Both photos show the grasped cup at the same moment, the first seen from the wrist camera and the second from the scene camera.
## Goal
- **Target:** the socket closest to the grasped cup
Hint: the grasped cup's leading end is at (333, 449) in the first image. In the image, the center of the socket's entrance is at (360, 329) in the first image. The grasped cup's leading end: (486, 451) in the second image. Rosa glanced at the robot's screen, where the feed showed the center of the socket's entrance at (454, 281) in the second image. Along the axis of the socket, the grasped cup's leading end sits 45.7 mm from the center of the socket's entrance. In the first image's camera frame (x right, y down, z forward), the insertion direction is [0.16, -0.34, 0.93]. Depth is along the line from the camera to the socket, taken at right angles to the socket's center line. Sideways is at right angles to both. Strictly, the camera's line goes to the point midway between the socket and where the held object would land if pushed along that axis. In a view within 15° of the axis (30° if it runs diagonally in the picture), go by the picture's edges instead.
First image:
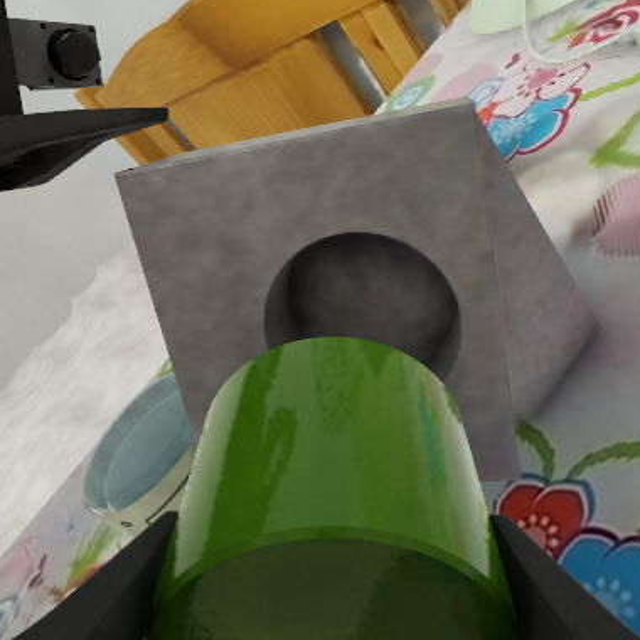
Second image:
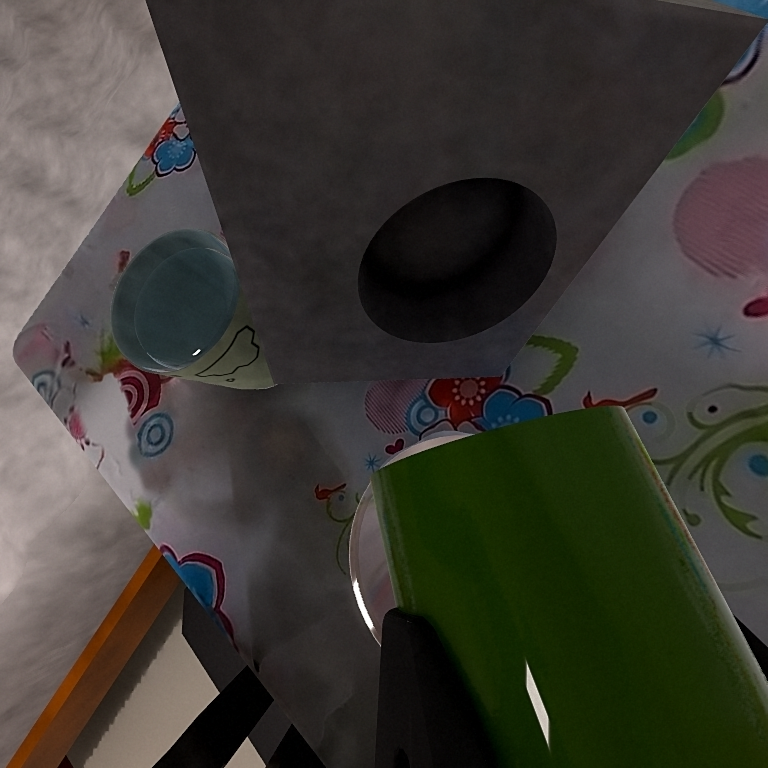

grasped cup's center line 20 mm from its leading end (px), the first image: (333, 526)
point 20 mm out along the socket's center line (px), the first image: (349, 361)
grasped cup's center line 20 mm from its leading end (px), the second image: (521, 552)
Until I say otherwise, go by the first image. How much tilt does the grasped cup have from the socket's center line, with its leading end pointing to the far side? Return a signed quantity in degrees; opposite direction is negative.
-4
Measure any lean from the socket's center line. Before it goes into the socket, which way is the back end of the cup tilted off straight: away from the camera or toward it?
The back end is tilted 4° away from the camera.
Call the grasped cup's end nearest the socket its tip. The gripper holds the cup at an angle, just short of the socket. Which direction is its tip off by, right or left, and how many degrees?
Left, 10 degrees
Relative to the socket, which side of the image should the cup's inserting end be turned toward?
Right
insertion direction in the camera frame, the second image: [-0.11, -0.85, 0.52]
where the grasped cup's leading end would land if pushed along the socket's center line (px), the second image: (443, 301)
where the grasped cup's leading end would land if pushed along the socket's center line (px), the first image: (361, 355)
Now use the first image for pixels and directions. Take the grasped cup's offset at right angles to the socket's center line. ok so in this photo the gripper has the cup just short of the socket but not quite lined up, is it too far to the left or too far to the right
too far to the right
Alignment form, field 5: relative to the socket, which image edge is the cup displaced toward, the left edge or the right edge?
Right edge
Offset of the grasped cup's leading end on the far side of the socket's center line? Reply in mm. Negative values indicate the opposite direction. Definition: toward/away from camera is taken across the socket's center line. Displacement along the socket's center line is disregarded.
+7.0
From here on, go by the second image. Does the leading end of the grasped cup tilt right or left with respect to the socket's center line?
left
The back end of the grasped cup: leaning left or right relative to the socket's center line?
right
